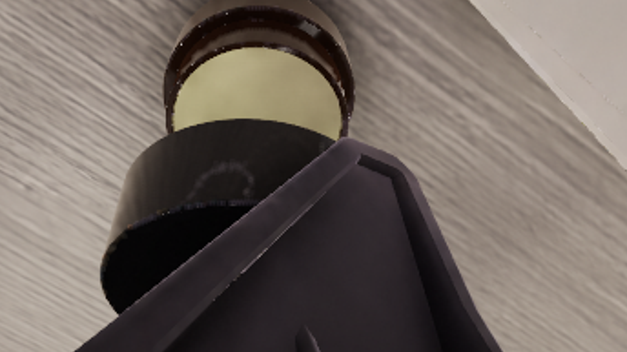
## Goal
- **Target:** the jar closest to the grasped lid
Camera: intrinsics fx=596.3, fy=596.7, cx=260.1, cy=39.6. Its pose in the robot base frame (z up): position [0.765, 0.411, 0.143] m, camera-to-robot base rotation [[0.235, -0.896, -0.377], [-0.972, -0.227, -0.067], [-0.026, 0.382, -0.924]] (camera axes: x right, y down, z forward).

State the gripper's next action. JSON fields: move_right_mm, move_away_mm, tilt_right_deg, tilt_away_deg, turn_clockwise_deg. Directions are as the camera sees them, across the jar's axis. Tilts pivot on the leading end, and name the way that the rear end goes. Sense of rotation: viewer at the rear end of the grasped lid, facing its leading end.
{"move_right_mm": 0.0, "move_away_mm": -0.1, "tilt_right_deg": 0, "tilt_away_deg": -15, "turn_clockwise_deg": 0}
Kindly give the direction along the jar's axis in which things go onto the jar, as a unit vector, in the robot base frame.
[0.00, 0.00, -1.00]
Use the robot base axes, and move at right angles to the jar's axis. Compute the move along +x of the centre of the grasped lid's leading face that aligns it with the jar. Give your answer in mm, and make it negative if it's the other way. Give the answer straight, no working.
0
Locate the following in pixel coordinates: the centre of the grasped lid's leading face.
(251, 209)
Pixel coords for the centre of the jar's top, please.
(256, 126)
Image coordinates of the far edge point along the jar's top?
(252, 201)
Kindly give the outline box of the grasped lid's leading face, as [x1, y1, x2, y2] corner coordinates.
[122, 117, 382, 280]
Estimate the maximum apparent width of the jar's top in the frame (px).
183 px
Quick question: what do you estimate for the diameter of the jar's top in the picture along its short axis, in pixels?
159 px
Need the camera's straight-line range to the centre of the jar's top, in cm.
13.1 cm
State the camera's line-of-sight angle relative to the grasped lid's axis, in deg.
53.6°
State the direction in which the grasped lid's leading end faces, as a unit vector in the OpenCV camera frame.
[0.04, -0.61, 0.79]
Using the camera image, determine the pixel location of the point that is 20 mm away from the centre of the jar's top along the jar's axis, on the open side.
(253, 181)
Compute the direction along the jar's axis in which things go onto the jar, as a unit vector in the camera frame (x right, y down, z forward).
[0.03, -0.38, 0.92]
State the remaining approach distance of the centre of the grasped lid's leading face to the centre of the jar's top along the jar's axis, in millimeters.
28 mm
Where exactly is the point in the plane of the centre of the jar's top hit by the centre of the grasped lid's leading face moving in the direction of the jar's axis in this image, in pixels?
(256, 126)
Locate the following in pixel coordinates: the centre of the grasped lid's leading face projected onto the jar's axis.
(251, 209)
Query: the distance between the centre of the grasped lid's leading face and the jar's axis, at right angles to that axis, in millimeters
0 mm
